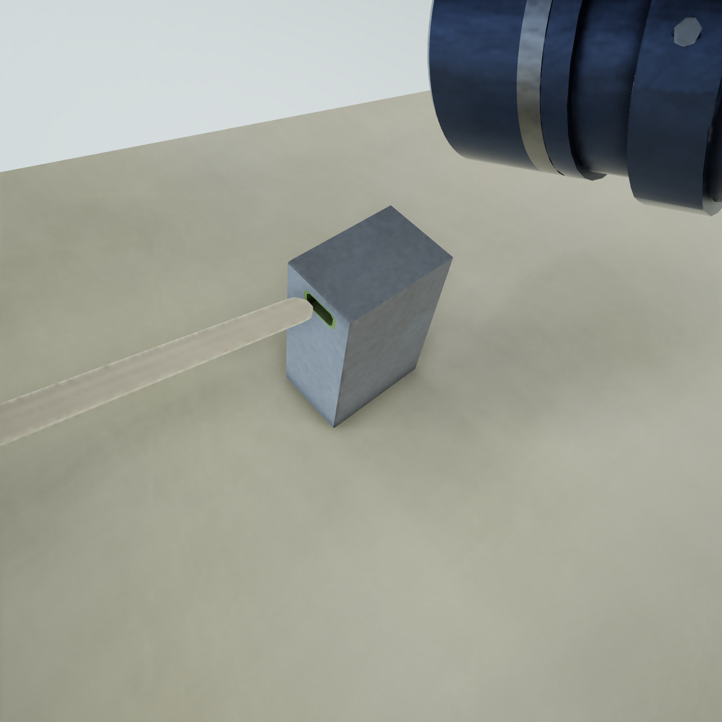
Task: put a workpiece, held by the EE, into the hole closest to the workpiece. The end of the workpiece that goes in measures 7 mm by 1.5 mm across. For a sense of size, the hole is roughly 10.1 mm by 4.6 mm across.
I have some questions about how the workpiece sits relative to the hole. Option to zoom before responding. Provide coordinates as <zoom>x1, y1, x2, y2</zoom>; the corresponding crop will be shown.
<zoom>190, 230, 370, 410</zoom>
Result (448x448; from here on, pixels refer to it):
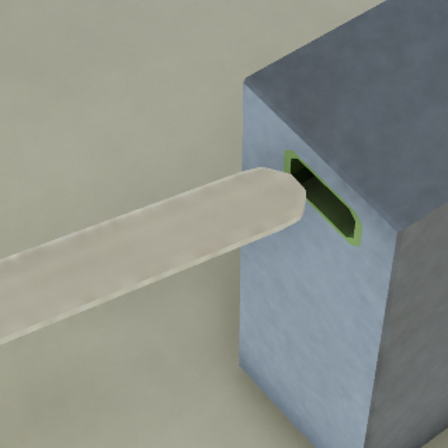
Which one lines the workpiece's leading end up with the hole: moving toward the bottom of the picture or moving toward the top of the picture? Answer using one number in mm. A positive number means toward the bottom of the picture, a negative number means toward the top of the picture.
2.2
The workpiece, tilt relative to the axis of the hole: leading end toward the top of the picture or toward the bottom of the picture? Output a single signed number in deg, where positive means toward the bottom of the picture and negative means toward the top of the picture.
8
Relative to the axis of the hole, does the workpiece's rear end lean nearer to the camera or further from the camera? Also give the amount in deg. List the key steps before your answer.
If it were straight, the workpiece would be seen about 65° from end-on
It's seen about 51° from end-on
Its rear end leans 65 - 51 = 14° nearer to the camera, so its leading end points further from the camera
=> nearer, 14 degrees
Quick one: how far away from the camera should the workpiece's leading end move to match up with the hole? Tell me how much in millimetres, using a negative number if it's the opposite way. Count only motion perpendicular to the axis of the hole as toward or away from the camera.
5.3
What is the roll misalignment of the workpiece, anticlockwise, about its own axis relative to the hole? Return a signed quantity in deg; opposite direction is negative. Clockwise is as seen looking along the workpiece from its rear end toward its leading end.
-5
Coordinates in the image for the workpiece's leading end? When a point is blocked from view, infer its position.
(295, 187)
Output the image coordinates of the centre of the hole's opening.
(322, 198)
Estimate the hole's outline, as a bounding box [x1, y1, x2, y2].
[290, 158, 355, 237]
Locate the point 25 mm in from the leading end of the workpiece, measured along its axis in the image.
(83, 269)
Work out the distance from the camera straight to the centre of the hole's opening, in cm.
15.2 cm
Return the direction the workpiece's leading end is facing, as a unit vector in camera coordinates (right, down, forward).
[0.67, -0.34, 0.66]
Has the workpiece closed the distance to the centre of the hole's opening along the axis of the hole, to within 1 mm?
no
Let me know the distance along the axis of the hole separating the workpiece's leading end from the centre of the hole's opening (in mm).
4.3 mm
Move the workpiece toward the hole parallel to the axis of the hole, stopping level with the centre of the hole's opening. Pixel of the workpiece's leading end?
(330, 166)
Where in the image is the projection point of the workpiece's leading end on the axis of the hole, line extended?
(288, 218)
